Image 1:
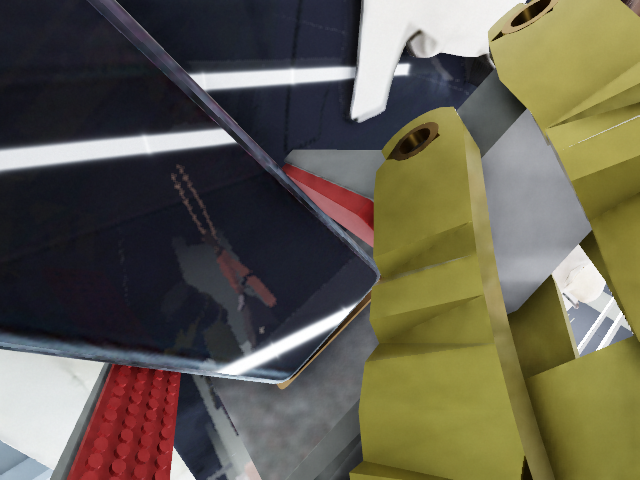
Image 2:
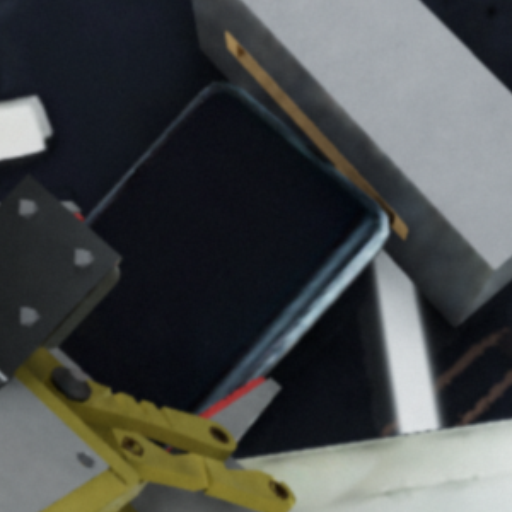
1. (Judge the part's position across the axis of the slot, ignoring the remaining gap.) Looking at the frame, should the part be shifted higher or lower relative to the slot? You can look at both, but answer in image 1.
Higher

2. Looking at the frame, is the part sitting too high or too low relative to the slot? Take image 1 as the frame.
Too low

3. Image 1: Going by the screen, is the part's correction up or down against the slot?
The correction is up on the screen.

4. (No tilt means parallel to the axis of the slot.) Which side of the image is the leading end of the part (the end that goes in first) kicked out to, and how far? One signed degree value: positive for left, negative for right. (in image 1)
-9°

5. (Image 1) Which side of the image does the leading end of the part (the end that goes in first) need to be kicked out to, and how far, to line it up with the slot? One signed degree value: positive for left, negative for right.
9°

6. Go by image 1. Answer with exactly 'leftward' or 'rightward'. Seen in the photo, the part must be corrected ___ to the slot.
rightward

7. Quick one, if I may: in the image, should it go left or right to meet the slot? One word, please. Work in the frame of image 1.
right
